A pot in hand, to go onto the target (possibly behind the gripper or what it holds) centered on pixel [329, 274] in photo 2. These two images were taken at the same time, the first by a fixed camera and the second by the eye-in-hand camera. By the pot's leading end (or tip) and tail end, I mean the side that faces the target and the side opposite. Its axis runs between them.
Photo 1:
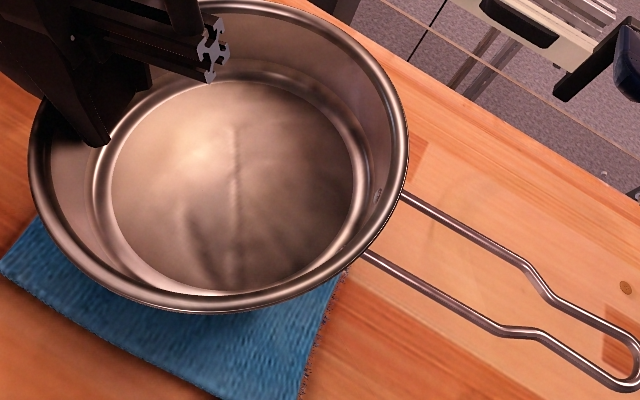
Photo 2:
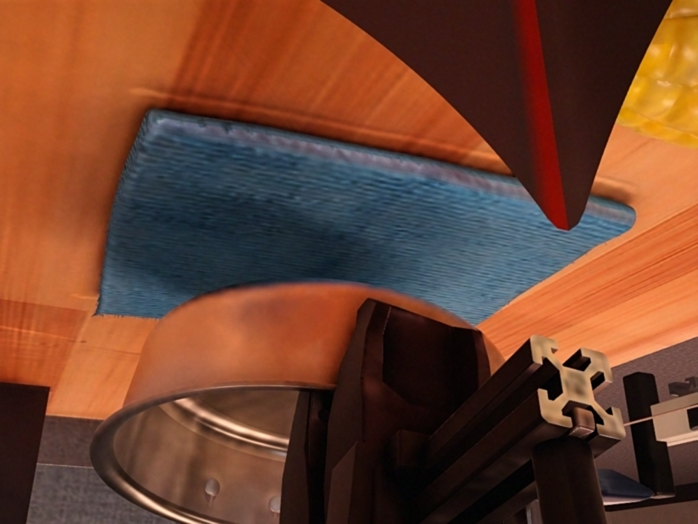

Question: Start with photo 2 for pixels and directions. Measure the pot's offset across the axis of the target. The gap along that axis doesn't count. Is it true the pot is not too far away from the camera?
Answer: No
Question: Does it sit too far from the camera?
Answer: Yes.
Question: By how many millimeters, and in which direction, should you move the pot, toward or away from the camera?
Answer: 1 mm toward the camera
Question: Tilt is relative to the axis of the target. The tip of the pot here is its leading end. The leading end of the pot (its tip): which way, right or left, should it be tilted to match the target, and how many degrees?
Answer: Left, 5°
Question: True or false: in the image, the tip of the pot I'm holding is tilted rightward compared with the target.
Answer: True
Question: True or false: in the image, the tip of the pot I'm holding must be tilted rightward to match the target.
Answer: False
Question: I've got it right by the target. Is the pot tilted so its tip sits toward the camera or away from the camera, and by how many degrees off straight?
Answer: Tip away from the camera, 12°
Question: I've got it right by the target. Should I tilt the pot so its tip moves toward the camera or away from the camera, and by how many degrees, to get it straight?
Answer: Tip toward the camera, 12°
